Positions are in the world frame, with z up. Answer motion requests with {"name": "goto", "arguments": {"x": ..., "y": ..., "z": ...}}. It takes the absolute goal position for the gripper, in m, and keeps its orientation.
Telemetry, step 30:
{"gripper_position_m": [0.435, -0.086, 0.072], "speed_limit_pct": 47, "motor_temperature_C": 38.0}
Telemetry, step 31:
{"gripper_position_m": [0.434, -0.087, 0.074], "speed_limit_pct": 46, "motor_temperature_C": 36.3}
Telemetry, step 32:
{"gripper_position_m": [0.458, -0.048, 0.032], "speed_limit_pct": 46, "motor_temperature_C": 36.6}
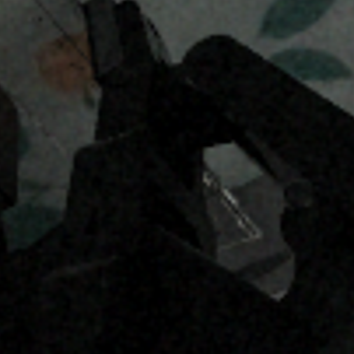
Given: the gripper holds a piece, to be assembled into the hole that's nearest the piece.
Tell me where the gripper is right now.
[0.458, -0.048, 0.032]

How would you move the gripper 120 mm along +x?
{"name": "goto", "arguments": {"x": 0.578, "y": -0.048, "z": 0.032}}

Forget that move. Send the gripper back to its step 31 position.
{"name": "goto", "arguments": {"x": 0.434, "y": -0.087, "z": 0.074}}
